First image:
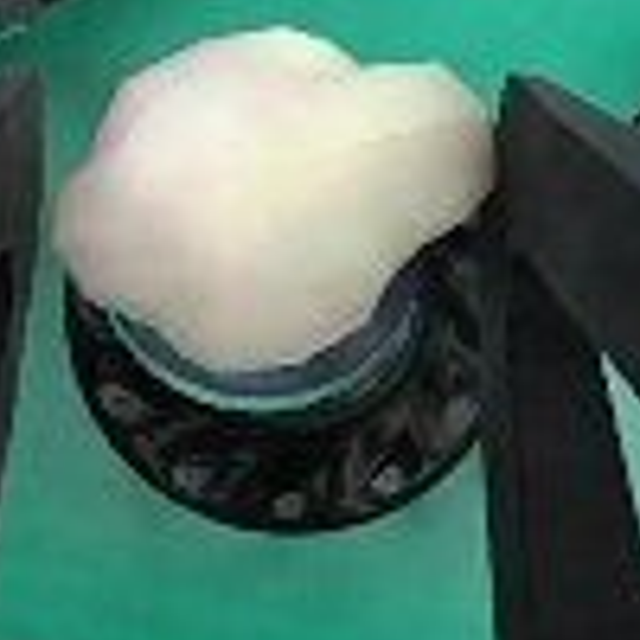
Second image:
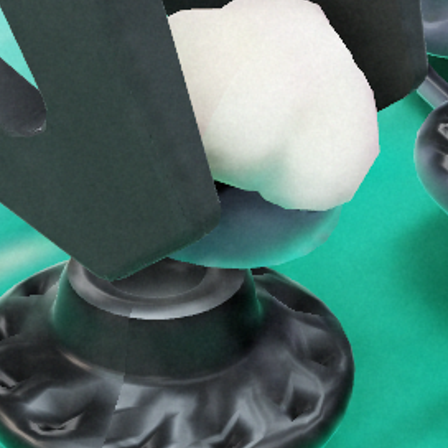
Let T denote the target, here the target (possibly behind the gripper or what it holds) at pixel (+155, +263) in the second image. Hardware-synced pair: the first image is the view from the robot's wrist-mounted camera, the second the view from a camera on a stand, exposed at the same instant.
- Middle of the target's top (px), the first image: (303, 300)
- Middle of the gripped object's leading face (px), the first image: (258, 247)
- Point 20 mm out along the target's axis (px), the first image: (322, 289)
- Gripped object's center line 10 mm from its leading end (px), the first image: (263, 211)
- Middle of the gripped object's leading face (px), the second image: (209, 187)
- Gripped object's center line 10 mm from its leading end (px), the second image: (230, 101)
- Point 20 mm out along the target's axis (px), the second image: (156, 85)
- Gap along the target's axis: 8.2 mm
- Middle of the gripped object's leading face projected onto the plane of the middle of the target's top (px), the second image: (207, 256)
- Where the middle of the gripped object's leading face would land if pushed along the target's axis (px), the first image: (254, 255)

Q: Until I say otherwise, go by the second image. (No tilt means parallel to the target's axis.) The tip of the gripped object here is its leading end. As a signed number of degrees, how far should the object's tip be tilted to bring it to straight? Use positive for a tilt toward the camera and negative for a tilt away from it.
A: +6°

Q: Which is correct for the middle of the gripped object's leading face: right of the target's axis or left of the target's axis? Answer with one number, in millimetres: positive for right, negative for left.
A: 5.2

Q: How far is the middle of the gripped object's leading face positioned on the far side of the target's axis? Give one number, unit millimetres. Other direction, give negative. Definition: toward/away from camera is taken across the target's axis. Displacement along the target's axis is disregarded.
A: 1.4

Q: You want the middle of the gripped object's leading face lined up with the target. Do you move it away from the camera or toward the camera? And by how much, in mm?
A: 1.4 mm toward

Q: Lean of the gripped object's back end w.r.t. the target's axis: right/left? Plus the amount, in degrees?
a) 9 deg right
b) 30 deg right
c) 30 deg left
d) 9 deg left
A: a

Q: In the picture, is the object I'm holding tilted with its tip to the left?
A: Yes

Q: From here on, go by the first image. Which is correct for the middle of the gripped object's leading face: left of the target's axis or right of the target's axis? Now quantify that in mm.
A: 3.9 mm left
